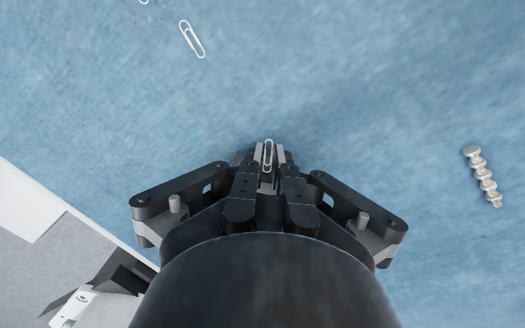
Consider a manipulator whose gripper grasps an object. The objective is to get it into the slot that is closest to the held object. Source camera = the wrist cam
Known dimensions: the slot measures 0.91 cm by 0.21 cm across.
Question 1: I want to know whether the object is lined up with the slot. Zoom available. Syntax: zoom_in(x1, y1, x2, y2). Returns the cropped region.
zoom_in(230, 100, 330, 200)
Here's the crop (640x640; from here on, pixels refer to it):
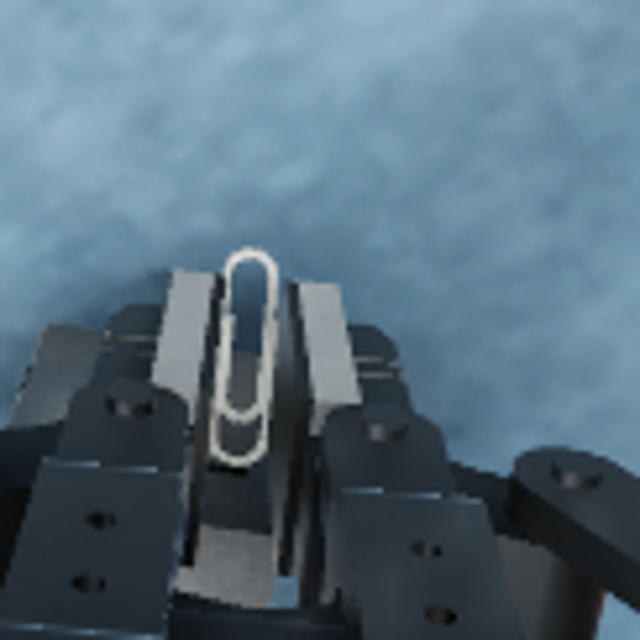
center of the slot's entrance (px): [213, 467]
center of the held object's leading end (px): [235, 465]
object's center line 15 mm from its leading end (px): [246, 353]
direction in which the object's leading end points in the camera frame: [-0.09, 0.98, 0.19]

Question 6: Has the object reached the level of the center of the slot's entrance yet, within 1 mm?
yes
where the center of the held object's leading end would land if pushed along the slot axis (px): [234, 470]

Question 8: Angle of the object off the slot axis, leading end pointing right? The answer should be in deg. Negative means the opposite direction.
+4.0

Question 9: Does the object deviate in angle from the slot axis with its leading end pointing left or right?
right

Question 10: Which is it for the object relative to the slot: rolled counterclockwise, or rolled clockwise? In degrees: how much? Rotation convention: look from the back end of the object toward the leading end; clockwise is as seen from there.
Unclear from this view: somewhere between 25.0 deg clockwise and 12.0 deg counterclockwise. A closer look or another angle would help.

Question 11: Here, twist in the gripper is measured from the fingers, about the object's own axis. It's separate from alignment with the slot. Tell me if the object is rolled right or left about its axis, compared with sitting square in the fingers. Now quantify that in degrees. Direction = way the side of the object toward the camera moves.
Can't tell exactly from this view: probably between 24.0 deg left and 14.0 deg right. A closer look or another angle would help.

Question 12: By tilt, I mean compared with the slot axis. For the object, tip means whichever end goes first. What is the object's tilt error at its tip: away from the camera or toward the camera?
The tip is off by 18.5° toward the camera.
